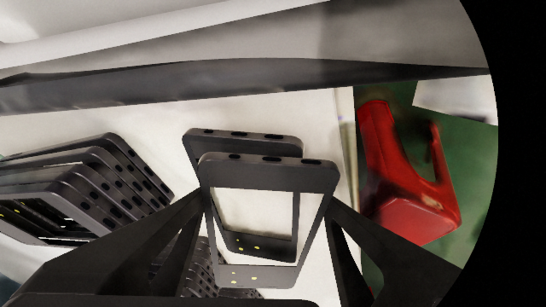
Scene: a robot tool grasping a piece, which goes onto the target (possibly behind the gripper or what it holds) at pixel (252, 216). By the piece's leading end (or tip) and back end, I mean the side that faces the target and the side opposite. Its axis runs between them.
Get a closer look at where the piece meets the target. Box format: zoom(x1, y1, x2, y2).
zoom(130, 20, 410, 300)
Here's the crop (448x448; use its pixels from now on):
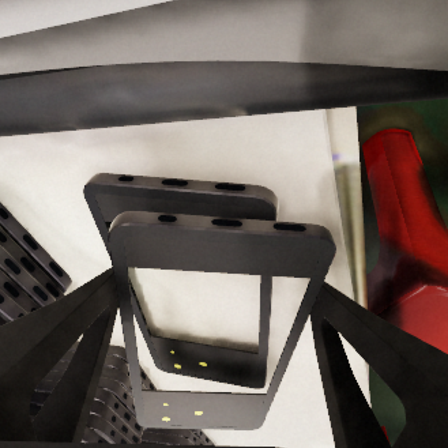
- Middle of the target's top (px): [196, 314]
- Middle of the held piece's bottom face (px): [209, 348]
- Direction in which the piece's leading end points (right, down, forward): [-0.01, -0.62, 0.78]
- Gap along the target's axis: 16 mm
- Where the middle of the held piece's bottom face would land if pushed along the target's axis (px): [216, 319]
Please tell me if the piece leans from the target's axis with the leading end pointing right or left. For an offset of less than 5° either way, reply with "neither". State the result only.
Left
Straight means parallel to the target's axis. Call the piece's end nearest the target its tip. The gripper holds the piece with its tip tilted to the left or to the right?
The tip is tilted to the left.
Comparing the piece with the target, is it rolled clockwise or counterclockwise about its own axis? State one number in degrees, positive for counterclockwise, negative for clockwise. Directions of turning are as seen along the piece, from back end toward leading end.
-8.3
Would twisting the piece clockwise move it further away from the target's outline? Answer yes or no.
Yes
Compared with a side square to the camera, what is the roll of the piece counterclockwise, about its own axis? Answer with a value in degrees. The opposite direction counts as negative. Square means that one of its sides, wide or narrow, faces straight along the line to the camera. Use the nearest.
-2.9
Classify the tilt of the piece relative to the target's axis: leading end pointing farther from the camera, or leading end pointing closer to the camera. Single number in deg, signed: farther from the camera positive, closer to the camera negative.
5.7
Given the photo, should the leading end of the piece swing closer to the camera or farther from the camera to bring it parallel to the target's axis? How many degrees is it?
Closer, 5.7°
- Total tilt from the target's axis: 12.3°
